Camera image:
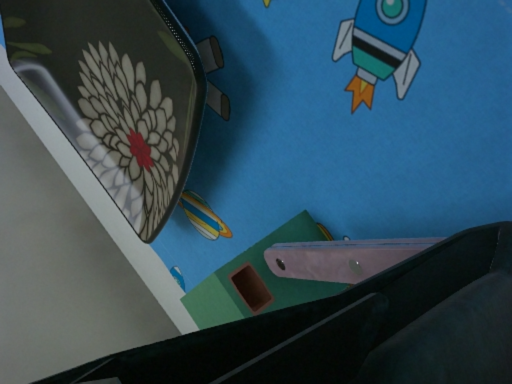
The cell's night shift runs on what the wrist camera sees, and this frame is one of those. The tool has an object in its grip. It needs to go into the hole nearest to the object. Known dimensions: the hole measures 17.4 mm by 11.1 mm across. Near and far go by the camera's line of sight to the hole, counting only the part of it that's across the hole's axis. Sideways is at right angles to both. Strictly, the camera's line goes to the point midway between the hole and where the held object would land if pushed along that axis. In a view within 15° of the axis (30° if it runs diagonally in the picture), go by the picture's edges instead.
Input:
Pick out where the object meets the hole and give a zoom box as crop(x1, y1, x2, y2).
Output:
crop(190, 210, 320, 340)
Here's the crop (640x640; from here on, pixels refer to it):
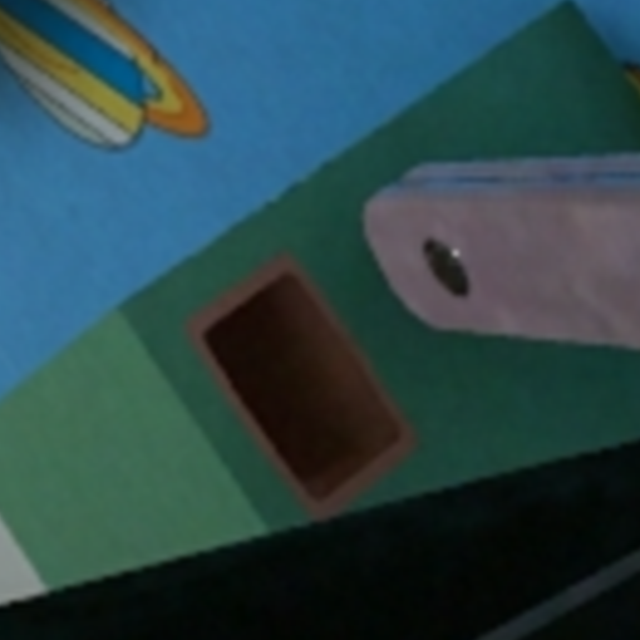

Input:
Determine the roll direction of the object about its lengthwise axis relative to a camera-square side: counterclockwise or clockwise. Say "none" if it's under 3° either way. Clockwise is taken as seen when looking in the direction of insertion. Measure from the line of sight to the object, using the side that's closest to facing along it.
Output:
Counterclockwise
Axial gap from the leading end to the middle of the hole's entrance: 8.9 mm
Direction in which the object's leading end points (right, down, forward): [-0.45, 0.12, 0.89]
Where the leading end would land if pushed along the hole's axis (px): (362, 272)

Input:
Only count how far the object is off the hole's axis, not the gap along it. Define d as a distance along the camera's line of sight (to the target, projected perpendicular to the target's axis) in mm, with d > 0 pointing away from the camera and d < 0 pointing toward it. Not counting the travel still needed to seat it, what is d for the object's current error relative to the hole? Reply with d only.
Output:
10.6

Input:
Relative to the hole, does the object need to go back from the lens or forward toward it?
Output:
Forward toward the lens, 10.6 mm.
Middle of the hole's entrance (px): (302, 384)
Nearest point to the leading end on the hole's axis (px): (343, 361)
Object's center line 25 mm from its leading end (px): (563, 249)
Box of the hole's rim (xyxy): [196, 267, 406, 507]

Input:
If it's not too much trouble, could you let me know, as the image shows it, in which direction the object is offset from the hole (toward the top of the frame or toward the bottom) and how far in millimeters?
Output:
Toward the top of the frame, 5.5 mm

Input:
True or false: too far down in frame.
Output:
False
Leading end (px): (404, 245)

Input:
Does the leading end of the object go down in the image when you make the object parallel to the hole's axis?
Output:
Yes

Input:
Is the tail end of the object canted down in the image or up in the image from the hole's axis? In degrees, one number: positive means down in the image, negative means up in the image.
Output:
+16
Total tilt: 16°
